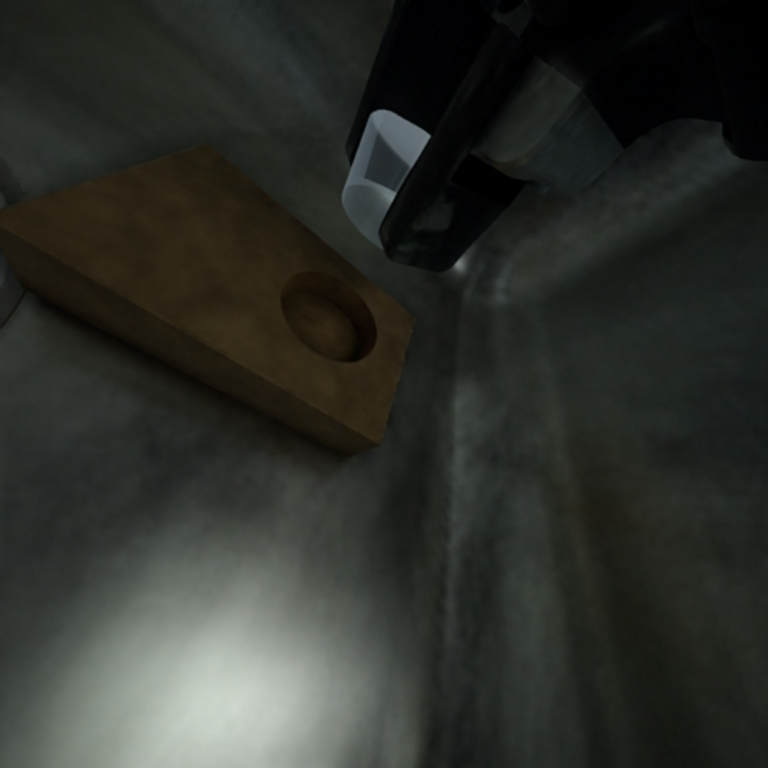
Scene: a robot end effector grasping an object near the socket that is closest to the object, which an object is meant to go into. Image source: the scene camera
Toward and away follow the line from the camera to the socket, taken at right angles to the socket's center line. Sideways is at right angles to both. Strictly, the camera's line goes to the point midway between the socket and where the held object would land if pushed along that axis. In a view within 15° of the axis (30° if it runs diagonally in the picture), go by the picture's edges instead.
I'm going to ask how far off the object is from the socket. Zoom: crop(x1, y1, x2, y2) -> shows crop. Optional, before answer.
crop(210, 90, 560, 440)
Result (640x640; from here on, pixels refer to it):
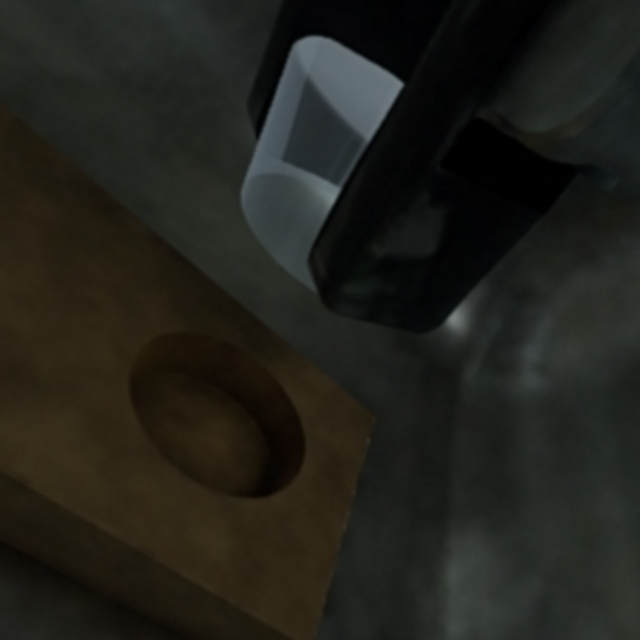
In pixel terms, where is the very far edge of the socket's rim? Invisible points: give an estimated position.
(261, 364)
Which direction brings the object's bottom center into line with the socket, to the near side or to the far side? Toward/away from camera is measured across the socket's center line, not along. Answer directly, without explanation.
Near side
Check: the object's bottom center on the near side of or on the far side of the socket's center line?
Far side
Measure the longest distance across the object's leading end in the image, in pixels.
199 px
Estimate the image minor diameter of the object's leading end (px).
90 px
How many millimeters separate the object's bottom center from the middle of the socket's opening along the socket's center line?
21.9 mm
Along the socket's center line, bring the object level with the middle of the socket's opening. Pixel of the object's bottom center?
(259, 337)
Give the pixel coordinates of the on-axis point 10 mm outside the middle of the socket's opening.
(257, 373)
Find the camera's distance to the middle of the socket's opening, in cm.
8.3 cm
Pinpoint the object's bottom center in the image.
(331, 242)
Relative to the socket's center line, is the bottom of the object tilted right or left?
Right
